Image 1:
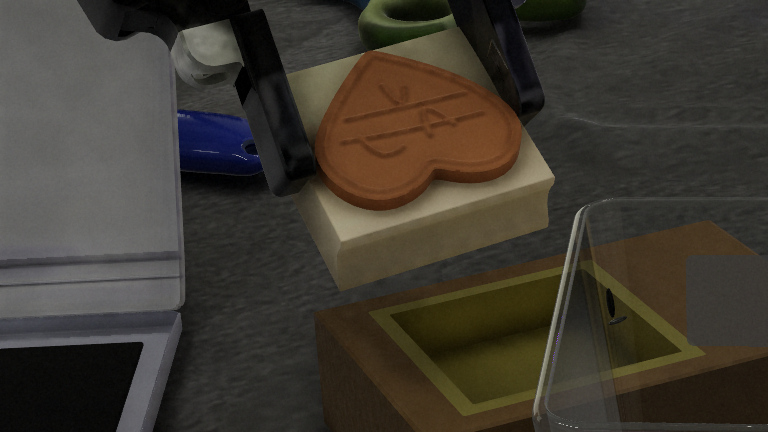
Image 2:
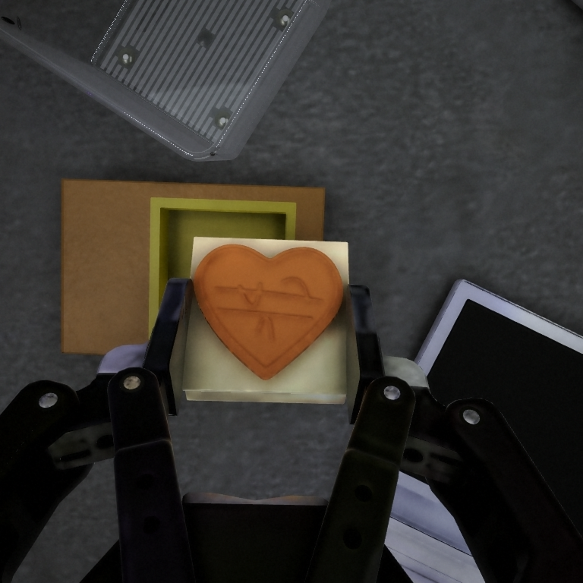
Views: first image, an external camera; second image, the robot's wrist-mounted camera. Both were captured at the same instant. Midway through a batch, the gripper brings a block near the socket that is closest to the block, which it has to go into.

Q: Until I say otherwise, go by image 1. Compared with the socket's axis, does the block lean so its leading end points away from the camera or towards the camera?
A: Away
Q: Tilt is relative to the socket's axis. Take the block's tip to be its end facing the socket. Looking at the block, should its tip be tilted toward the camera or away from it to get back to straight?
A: toward
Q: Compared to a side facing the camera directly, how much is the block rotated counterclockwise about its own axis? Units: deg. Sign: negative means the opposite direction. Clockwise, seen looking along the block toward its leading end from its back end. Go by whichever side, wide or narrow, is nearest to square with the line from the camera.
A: 26
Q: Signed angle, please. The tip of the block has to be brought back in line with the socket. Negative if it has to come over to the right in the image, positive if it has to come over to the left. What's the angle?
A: -6°
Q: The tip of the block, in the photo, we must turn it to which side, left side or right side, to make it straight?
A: right
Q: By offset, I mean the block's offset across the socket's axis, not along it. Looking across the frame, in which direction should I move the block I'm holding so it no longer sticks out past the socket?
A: To the right.
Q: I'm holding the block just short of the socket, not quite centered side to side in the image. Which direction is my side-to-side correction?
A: Rightward.
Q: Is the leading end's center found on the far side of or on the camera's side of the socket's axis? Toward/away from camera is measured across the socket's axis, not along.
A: Far side
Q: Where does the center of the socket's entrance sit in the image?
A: x=531, y=332
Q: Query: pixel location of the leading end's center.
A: x=401, y=179
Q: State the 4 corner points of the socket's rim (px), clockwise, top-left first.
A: x=389, y=314, x=583, y=268, x=682, y=351, x=473, y=404
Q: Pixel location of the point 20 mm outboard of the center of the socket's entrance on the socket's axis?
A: x=527, y=255
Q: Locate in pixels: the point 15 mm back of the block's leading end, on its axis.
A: x=403, y=136
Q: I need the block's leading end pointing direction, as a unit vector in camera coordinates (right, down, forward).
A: [-0.03, 0.64, 0.77]
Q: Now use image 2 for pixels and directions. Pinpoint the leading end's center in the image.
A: x=268, y=328
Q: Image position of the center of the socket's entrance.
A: x=221, y=272
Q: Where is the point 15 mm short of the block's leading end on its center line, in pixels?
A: x=268, y=313
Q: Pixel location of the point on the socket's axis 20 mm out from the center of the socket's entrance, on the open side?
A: x=211, y=275
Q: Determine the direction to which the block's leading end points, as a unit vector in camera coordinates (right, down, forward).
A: [-0.05, 0.38, 0.93]
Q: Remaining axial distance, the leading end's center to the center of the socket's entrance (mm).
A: 38.1 mm
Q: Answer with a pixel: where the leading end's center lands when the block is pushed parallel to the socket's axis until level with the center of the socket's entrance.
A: x=276, y=314
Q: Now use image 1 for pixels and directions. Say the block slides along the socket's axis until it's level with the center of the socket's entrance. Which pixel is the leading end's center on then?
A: x=412, y=327
